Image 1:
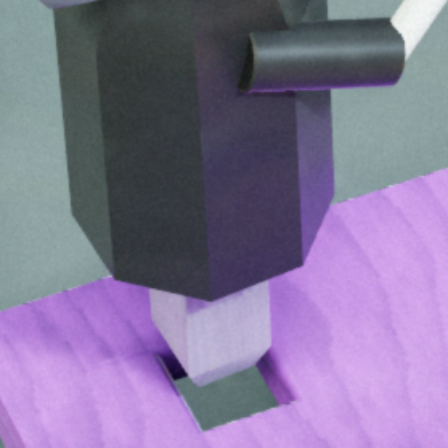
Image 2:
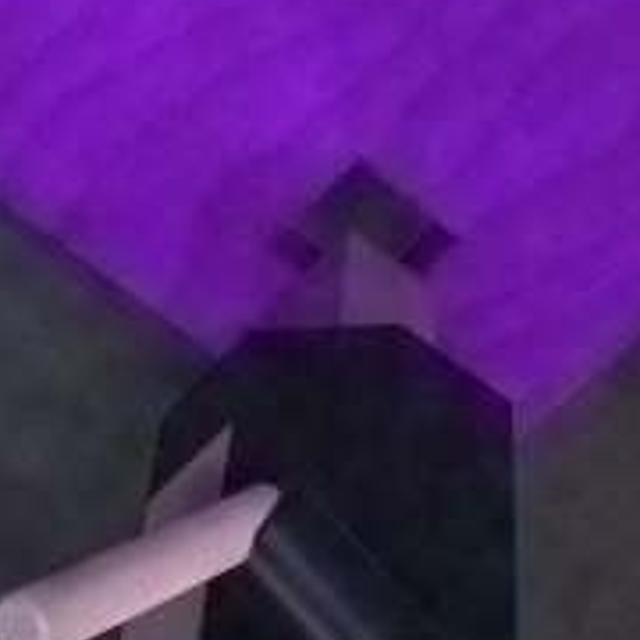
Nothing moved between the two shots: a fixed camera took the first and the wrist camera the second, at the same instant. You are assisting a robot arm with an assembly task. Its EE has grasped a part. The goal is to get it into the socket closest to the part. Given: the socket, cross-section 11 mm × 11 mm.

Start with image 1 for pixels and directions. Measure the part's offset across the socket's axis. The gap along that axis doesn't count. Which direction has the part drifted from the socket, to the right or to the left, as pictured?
It has drifted to the left.

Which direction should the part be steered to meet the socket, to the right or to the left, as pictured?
It should be steered to the right.

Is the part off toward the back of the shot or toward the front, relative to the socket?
Toward the back

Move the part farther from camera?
No

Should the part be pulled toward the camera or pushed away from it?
pulled

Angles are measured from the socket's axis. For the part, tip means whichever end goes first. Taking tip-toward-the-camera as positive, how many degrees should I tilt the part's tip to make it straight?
-2 degrees

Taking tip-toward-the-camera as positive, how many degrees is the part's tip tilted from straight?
2 degrees

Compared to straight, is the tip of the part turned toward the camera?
Yes

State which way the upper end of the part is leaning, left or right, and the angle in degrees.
Left, 5 degrees

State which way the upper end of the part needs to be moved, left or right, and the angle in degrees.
Right, 5 degrees

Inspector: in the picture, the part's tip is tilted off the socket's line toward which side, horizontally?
Right
